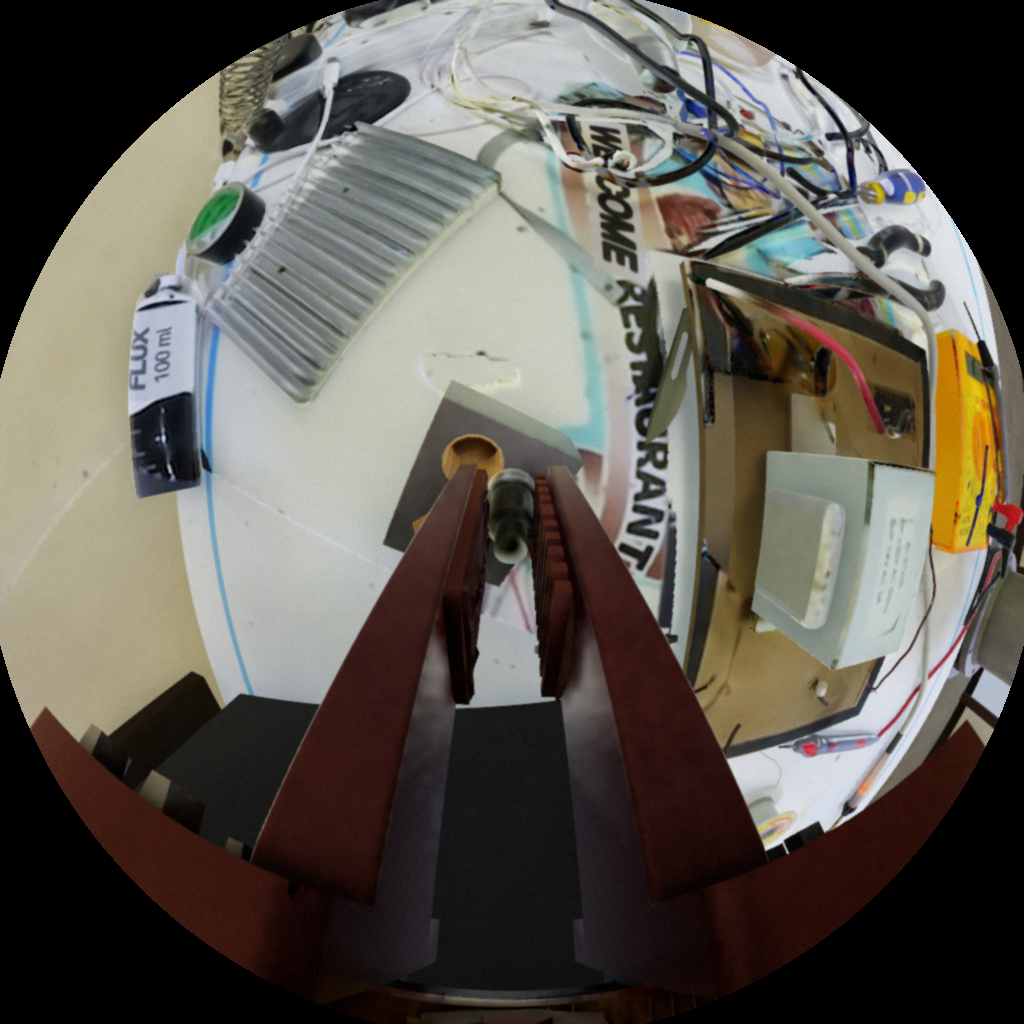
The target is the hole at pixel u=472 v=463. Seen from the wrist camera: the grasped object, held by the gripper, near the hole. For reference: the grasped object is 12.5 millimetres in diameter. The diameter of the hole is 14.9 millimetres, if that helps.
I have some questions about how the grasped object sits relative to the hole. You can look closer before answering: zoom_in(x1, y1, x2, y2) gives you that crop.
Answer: zoom_in(430, 430, 630, 630)
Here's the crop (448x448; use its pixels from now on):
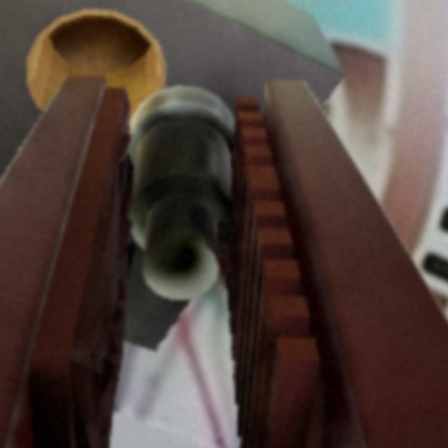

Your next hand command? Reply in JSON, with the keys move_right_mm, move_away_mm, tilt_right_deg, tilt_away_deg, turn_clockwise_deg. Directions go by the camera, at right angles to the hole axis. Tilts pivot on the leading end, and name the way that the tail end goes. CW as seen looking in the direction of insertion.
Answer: {"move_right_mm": -10.2, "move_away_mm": -6.3, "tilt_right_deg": 4, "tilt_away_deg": 3, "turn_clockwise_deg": 0}
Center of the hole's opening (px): (96, 75)
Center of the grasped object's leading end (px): (183, 131)
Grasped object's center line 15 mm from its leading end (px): (182, 196)
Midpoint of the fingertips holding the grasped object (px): (183, 186)
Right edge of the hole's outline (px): (161, 74)
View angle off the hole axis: 25°
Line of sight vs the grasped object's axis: 26°
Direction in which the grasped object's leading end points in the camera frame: [0.01, -0.49, 0.87]
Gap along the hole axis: 3 mm
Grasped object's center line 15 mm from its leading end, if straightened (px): (191, 203)
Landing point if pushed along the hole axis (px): (182, 121)
